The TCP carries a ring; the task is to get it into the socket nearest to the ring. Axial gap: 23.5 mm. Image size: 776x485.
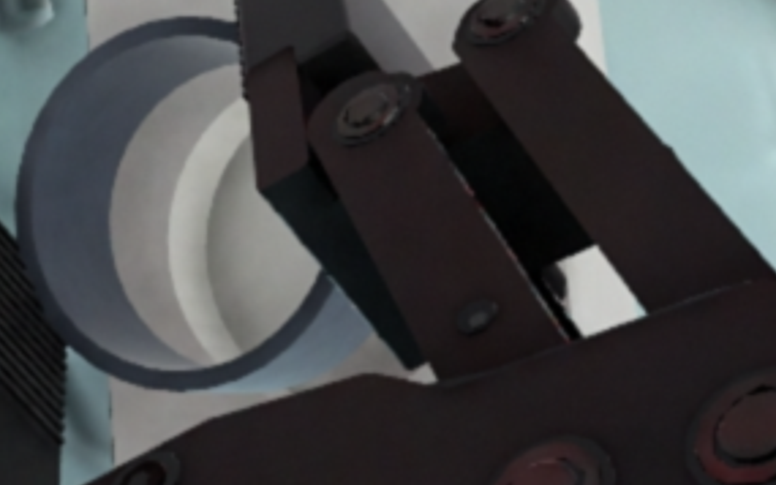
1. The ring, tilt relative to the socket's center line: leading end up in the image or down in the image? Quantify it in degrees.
up, 0.3°

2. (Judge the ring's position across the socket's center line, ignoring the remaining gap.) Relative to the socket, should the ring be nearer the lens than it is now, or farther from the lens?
Farther

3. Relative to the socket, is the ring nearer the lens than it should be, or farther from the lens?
Nearer

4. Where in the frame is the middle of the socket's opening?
[318, 235]

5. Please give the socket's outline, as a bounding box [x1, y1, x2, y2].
[169, 69, 480, 405]

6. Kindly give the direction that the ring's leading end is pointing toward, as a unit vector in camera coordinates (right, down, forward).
[0.45, 0.18, 0.87]

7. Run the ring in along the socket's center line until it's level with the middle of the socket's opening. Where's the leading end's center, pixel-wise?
[349, 238]

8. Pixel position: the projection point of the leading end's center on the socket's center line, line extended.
[214, 211]

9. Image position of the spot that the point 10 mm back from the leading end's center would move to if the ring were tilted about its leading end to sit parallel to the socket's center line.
[197, 204]
